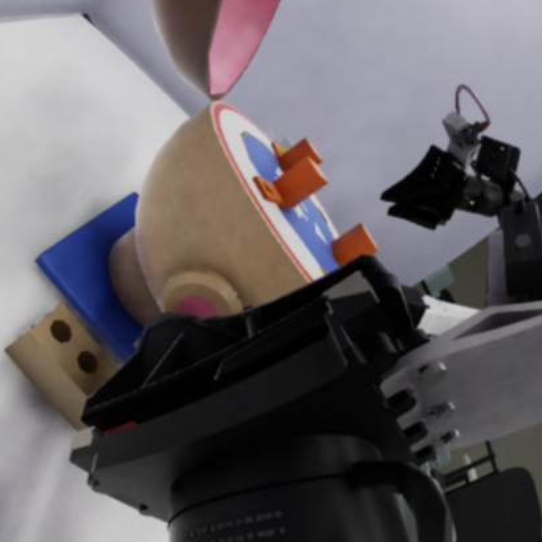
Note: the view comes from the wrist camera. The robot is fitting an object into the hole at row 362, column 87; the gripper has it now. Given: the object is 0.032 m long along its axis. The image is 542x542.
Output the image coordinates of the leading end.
[135, 346]
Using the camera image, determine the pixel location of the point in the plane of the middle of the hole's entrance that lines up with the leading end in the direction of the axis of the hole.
[107, 359]
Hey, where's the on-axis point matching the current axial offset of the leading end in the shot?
[114, 348]
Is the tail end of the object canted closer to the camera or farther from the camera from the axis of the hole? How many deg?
Farther, 4 degrees
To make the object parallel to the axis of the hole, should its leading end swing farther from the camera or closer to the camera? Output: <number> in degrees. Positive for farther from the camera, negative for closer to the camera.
4
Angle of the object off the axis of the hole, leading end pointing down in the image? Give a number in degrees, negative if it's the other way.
-6
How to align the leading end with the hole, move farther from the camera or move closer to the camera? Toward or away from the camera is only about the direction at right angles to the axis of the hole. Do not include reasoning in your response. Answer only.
Closer
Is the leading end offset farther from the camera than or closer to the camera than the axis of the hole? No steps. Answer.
Farther
